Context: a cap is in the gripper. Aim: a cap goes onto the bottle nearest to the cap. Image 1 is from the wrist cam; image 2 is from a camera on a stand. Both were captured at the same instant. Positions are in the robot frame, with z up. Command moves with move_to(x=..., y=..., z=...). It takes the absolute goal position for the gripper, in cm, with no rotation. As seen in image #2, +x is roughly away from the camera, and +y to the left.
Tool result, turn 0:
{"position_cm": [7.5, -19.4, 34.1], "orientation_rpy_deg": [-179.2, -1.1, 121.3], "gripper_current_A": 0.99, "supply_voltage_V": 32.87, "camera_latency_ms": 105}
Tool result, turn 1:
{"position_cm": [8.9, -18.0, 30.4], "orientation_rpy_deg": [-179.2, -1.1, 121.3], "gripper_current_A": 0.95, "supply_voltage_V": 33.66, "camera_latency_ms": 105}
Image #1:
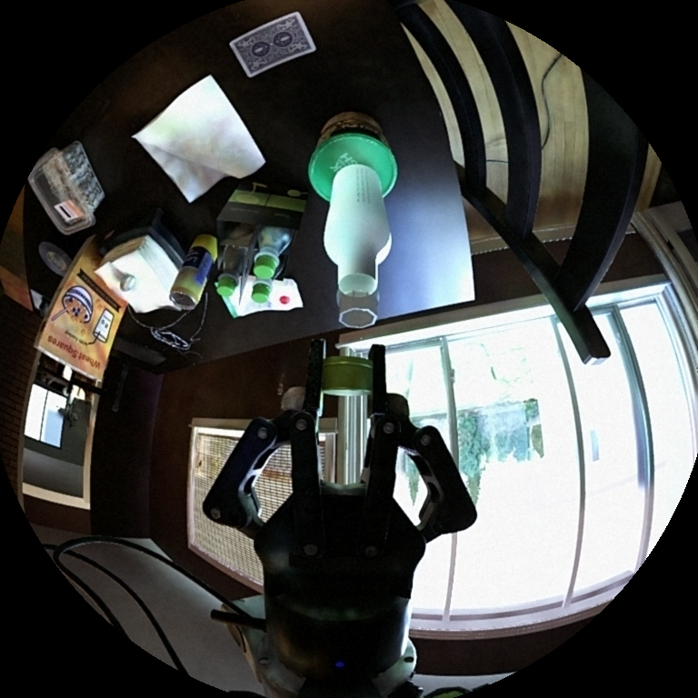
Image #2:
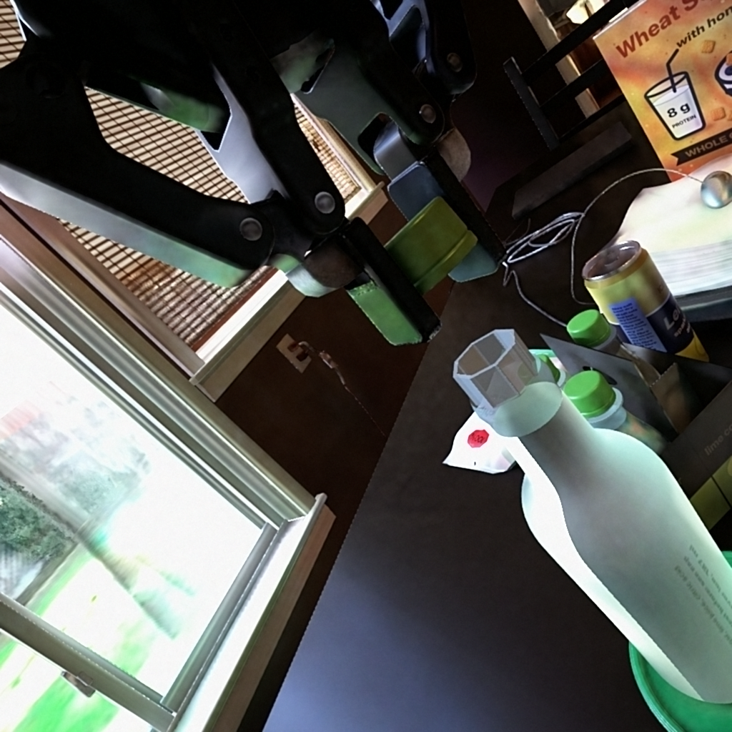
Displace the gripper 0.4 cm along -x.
move_to(x=8.5, y=-18.0, z=30.4)
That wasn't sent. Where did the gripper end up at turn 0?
[7.5, -19.4, 34.1]
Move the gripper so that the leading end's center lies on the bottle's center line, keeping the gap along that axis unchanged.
move_to(x=8.6, y=-17.6, z=30.4)
